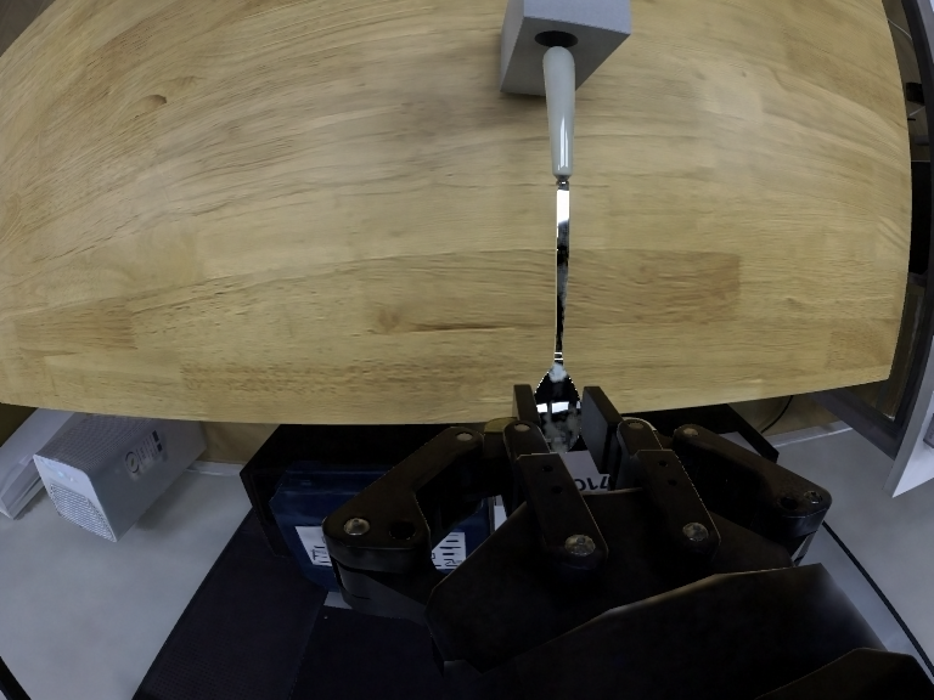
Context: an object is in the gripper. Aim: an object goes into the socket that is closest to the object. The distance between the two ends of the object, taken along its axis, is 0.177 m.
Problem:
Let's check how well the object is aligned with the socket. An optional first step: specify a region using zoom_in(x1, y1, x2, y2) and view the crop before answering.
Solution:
zoom_in(500, 0, 640, 140)
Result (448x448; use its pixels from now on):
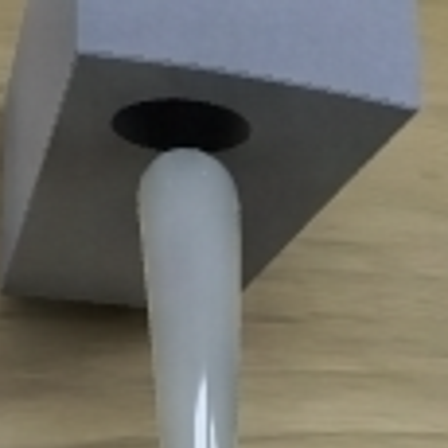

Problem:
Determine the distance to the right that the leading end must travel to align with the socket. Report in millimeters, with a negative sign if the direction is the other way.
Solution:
-1

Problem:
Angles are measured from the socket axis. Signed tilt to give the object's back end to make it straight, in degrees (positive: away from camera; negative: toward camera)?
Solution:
+6°

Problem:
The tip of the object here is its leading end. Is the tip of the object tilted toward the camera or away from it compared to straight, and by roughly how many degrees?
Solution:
Away from the camera, 6°

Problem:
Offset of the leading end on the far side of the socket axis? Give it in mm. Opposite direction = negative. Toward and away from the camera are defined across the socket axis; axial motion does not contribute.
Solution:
+2

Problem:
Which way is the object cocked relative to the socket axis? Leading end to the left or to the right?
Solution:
left

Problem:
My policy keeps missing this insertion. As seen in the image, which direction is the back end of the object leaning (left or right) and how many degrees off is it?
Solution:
Right, 3 degrees
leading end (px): (185, 153)
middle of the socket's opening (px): (181, 127)
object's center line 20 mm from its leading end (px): (192, 276)
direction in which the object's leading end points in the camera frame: [0.01, -0.98, -0.22]
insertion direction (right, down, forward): [0.04, -0.95, -0.32]
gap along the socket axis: 4 mm
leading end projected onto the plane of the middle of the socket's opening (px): (185, 132)
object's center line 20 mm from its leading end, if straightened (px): (185, 281)
